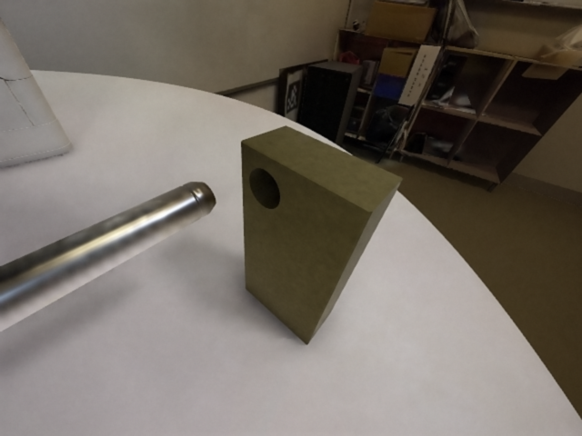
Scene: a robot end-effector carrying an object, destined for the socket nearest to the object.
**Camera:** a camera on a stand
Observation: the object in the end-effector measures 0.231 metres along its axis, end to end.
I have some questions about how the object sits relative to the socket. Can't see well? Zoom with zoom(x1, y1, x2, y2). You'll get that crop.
zoom(0, 0, 320, 320)
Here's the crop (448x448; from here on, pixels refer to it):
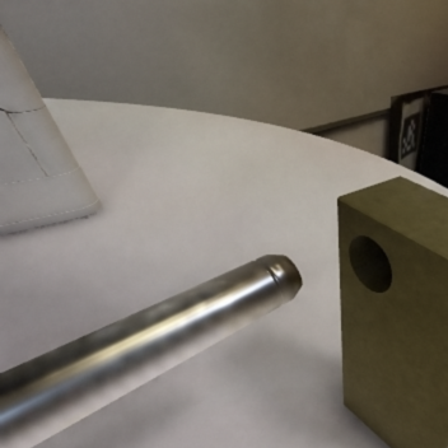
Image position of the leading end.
(294, 270)
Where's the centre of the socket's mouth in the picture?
(369, 265)
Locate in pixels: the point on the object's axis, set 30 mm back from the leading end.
(136, 341)
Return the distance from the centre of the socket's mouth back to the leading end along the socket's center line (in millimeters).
17.7 mm
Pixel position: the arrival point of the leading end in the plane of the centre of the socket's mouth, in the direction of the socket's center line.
(354, 242)
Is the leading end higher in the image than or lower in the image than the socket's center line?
Higher
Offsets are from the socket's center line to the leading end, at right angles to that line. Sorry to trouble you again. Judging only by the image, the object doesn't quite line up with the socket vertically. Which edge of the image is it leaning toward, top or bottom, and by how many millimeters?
Top, 6.8 mm
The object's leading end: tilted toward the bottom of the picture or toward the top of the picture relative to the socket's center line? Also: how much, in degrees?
Down, 1.1 degrees
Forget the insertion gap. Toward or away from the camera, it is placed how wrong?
Too far away from the camera
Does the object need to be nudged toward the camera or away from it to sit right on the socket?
Toward it
